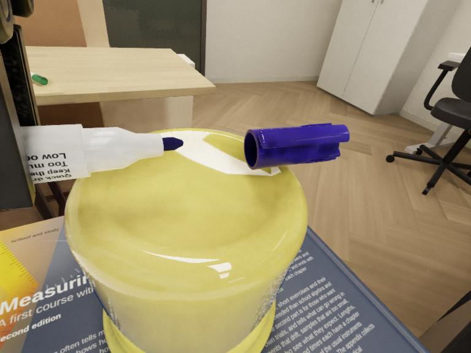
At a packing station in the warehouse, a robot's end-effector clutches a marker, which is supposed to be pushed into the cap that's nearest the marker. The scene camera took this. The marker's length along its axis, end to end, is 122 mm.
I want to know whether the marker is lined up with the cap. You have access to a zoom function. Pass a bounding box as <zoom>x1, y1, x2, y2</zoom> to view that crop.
<zoom>90, 20, 290, 220</zoom>
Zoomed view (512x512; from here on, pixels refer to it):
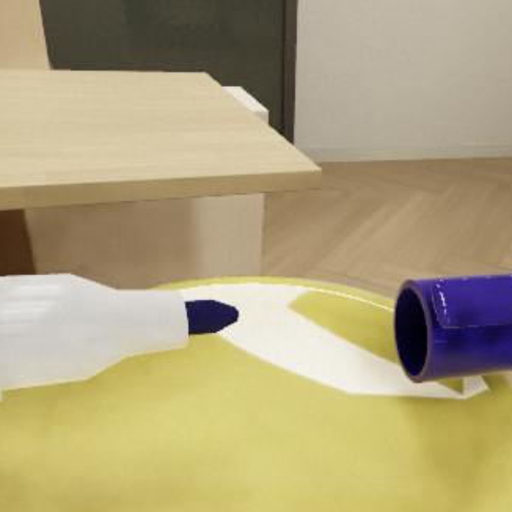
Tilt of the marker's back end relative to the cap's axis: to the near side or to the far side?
Near side
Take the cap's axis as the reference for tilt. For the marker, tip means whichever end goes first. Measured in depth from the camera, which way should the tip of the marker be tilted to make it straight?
Toward the camera
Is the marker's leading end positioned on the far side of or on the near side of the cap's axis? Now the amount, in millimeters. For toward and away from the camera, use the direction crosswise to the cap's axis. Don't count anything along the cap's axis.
Near side, 3.6 mm
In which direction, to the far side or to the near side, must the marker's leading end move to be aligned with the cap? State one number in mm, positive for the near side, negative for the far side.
-3.6
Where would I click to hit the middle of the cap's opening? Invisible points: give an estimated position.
[410, 332]
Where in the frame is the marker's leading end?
[239, 313]
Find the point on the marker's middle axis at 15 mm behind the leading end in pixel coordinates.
[118, 323]
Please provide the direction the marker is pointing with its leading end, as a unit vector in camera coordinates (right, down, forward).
[0.88, -0.14, 0.45]
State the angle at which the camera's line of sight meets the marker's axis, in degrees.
74 degrees
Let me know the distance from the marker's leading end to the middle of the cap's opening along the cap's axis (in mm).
25.3 mm
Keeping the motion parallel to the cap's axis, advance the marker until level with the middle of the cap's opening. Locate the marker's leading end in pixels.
[416, 299]
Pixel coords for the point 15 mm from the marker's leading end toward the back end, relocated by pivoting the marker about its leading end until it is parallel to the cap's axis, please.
[118, 323]
